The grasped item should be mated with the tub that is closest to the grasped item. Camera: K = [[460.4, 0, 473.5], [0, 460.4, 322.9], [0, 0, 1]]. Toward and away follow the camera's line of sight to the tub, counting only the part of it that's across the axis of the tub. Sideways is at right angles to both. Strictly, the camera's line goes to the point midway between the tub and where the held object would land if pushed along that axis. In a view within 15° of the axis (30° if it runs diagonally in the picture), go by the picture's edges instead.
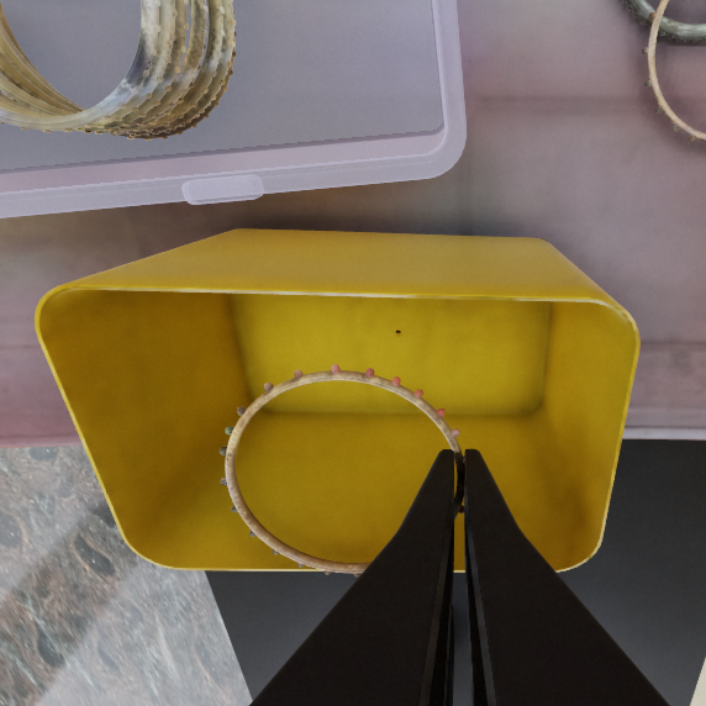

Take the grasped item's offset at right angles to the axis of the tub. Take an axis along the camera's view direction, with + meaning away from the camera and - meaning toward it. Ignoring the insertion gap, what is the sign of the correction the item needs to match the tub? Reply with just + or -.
-

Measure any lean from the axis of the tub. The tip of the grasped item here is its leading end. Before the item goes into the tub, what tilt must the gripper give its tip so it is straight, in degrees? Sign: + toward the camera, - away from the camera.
+6°

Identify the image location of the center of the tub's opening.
(354, 451)

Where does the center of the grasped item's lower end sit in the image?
(348, 475)

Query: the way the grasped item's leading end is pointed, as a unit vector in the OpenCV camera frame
[-0.02, -0.32, 0.95]

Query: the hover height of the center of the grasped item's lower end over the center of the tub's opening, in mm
4

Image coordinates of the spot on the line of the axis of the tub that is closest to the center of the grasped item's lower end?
(351, 462)

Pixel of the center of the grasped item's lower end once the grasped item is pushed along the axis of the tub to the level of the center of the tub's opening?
(352, 464)
